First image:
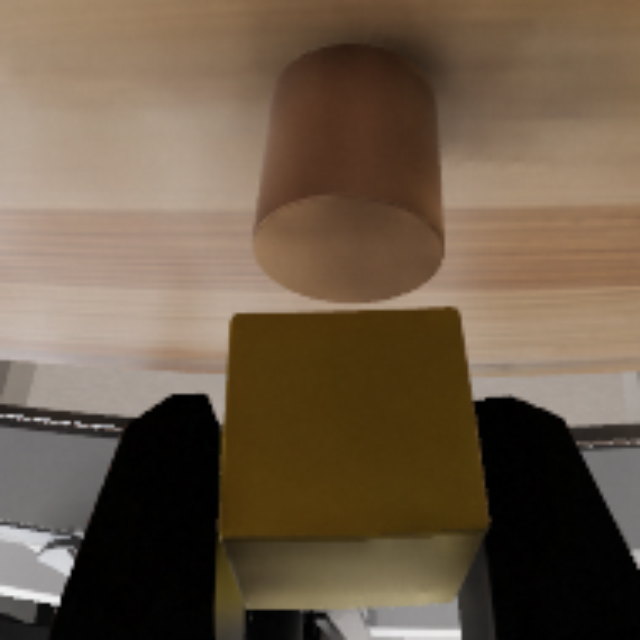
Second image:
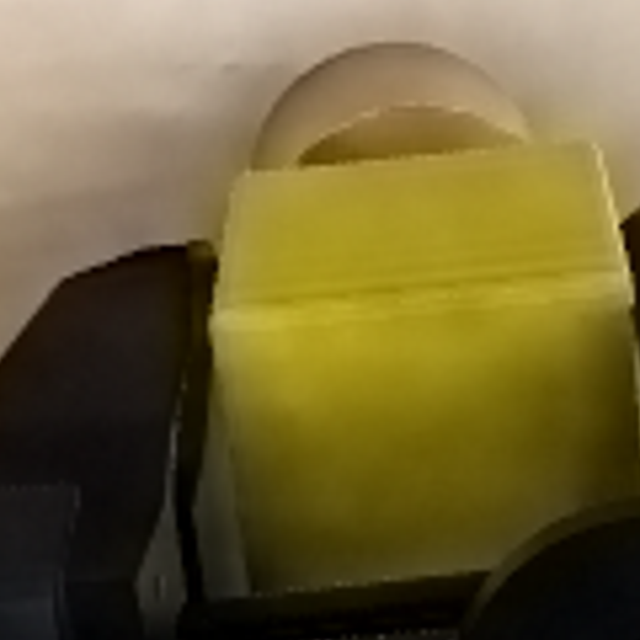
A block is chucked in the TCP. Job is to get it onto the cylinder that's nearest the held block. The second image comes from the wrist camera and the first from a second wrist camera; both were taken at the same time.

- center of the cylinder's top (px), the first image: [348, 256]
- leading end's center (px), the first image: [344, 371]
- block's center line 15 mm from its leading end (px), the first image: [348, 473]
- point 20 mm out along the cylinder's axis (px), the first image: [342, 382]
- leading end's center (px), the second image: [433, 331]
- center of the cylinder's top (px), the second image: [417, 269]
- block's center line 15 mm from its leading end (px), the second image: [436, 413]
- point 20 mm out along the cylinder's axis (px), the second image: [437, 339]
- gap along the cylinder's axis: 18.3 mm
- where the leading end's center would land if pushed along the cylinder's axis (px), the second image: [415, 268]
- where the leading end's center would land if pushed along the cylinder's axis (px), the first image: [349, 256]

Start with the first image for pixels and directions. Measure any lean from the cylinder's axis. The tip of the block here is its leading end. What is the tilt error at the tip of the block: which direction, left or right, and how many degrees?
Left, 4°

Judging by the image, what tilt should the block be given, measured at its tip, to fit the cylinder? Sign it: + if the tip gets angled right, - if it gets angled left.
4°

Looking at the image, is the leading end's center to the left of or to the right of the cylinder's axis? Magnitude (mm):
0.2 mm right

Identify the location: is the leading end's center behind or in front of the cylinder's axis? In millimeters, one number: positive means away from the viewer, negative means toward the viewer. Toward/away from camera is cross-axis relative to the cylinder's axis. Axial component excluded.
0.1

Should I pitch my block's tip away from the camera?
No.

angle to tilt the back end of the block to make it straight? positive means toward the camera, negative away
-6°
